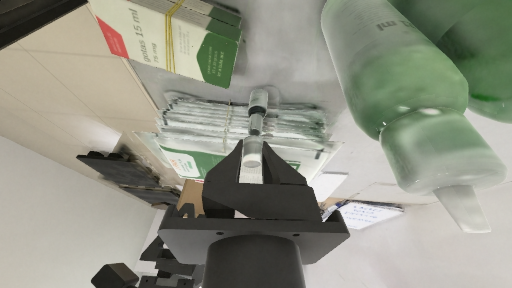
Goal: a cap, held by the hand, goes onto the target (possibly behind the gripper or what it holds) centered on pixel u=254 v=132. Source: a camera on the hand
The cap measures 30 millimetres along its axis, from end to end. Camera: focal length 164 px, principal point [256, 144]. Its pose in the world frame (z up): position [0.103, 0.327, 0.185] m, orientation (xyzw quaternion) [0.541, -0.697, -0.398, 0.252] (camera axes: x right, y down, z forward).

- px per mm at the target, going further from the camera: 0.5
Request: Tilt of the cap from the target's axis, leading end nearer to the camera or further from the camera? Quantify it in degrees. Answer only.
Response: 0°
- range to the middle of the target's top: 20.0 cm
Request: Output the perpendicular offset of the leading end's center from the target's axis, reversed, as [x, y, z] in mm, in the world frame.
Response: [-9.2, 3.0, 0.0]
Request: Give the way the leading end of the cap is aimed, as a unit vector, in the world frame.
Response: [0.01, 0.03, -1.00]
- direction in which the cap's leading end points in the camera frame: [0.04, -0.83, 0.55]
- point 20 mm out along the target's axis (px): [253, 146]
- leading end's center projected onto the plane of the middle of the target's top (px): [254, 127]
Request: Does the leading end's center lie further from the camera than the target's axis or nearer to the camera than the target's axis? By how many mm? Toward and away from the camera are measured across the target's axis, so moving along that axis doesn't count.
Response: nearer, 9.6 mm
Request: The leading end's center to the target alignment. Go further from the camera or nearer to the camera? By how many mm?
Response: further, 9.6 mm
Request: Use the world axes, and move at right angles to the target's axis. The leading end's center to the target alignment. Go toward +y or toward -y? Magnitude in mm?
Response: +y, 3.0 mm
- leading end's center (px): [253, 140]
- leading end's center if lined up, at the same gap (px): [253, 145]
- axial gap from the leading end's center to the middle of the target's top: 18.6 mm
